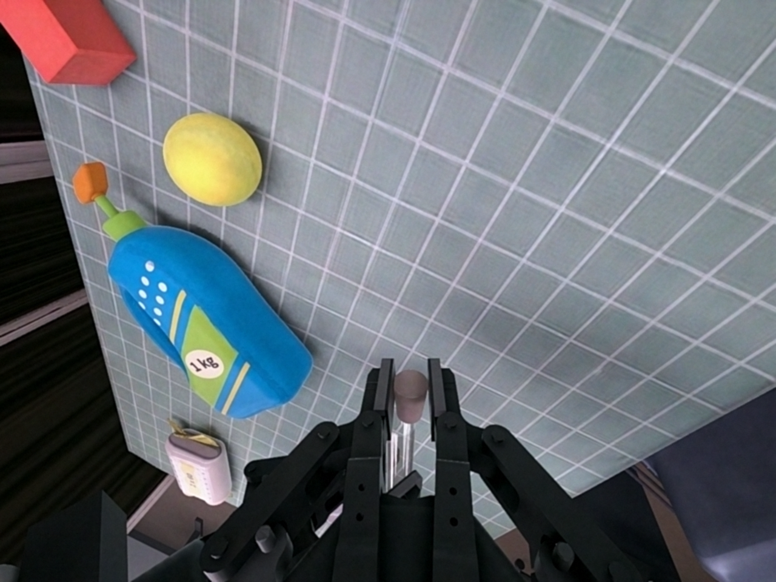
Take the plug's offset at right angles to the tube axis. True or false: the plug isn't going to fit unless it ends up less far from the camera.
False

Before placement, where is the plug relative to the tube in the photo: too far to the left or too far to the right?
It's too far to the right.

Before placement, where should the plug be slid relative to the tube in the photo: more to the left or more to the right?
It should be slid more to the left.

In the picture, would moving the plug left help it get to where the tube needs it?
Yes

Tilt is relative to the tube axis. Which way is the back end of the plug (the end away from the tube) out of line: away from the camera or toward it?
Toward it
